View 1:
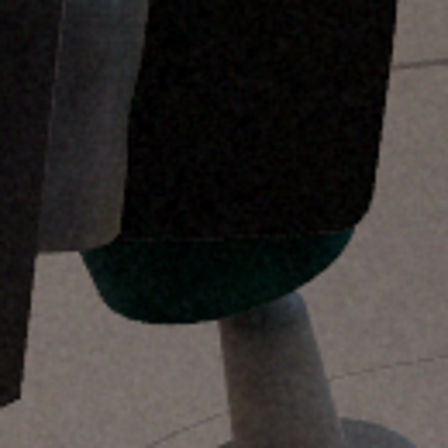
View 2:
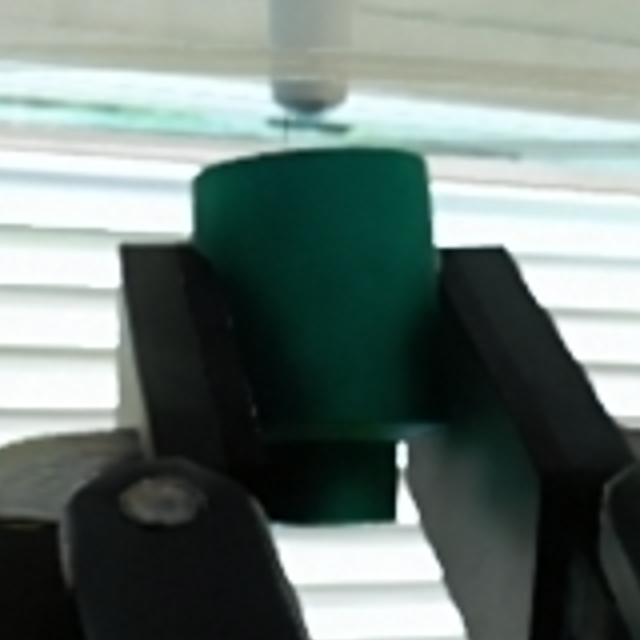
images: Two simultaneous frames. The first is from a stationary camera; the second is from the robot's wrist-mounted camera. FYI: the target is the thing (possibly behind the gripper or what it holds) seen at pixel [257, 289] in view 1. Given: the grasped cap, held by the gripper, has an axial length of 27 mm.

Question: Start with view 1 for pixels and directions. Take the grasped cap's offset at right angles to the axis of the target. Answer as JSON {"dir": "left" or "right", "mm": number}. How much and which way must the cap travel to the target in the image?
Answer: {"dir": "right", "mm": 1.4}
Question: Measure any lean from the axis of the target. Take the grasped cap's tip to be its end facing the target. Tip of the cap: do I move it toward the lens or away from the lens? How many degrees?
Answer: Toward the lens, 2°
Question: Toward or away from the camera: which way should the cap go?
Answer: Away from the camera
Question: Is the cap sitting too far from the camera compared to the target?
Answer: No
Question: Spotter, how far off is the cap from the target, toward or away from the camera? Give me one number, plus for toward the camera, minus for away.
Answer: +1.3 mm
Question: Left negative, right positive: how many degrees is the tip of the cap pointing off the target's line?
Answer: 9°
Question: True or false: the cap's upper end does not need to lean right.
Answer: false
